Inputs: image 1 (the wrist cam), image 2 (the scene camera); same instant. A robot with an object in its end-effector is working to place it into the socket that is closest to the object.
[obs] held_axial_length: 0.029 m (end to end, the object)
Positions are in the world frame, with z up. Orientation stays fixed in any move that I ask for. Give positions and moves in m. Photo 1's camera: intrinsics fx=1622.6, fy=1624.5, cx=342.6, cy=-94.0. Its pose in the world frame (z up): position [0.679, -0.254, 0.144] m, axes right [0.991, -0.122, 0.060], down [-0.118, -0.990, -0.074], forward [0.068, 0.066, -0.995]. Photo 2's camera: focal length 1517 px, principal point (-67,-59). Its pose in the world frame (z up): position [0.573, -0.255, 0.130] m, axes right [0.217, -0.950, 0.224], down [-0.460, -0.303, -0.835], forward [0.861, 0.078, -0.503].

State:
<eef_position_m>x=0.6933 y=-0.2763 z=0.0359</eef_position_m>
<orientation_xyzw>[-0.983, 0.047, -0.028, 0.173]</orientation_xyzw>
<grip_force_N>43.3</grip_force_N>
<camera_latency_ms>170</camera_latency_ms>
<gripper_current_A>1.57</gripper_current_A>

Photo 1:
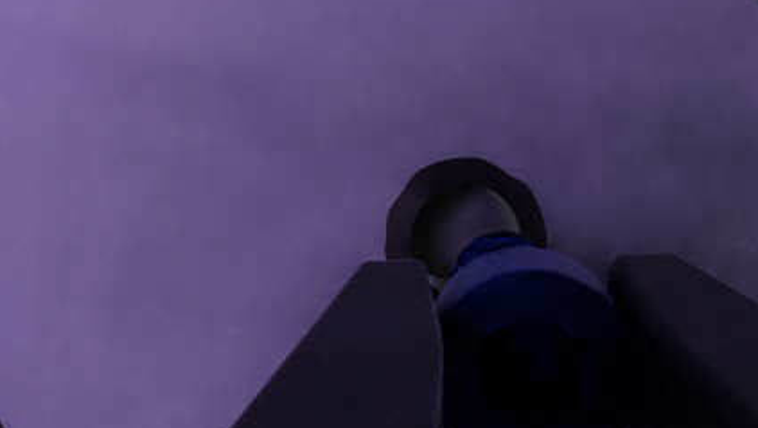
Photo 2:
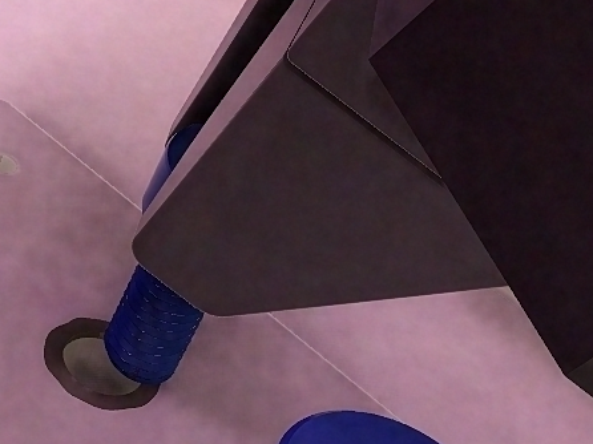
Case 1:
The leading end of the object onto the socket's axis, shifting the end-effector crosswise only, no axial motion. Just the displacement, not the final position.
x=-0.0023 y=0.0035 z=0.0000
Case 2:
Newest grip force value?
43.3 N
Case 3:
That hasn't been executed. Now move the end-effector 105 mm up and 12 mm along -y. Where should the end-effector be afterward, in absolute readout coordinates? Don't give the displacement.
x=0.6933 y=-0.2883 z=0.1409
